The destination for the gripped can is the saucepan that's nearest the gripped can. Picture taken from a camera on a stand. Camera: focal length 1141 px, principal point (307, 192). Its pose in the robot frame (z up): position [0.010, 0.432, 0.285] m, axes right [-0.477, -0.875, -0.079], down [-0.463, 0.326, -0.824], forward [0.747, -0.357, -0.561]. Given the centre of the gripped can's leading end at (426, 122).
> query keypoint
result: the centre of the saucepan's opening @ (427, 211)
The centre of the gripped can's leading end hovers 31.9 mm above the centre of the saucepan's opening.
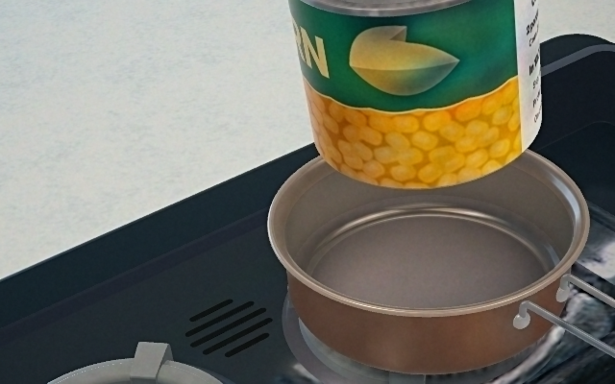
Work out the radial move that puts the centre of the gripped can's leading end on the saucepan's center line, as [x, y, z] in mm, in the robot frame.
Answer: [0.2, 0.4, 0.0]
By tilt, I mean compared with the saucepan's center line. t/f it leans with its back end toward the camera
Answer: true
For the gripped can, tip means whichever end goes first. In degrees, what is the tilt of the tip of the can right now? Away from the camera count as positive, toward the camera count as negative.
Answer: +3°
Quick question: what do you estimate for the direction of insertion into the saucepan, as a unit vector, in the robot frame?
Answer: [0.00, 0.00, -1.00]
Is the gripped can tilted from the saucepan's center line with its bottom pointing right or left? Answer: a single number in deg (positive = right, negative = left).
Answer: 4
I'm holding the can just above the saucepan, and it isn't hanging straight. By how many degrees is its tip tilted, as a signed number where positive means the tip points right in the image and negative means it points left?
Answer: 4°
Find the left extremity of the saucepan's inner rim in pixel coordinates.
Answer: (279, 214)
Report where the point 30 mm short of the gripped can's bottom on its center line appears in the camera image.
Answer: (416, 31)
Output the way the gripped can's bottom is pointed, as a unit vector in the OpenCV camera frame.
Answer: [0.15, 0.79, 0.59]
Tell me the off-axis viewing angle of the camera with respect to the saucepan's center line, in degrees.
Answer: 55°
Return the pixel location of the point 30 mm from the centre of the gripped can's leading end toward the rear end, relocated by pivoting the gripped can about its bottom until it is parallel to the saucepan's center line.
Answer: (424, 28)
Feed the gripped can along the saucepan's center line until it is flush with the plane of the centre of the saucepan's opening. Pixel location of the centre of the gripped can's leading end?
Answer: (428, 211)
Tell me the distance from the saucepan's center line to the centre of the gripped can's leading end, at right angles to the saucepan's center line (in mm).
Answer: 0.4 mm
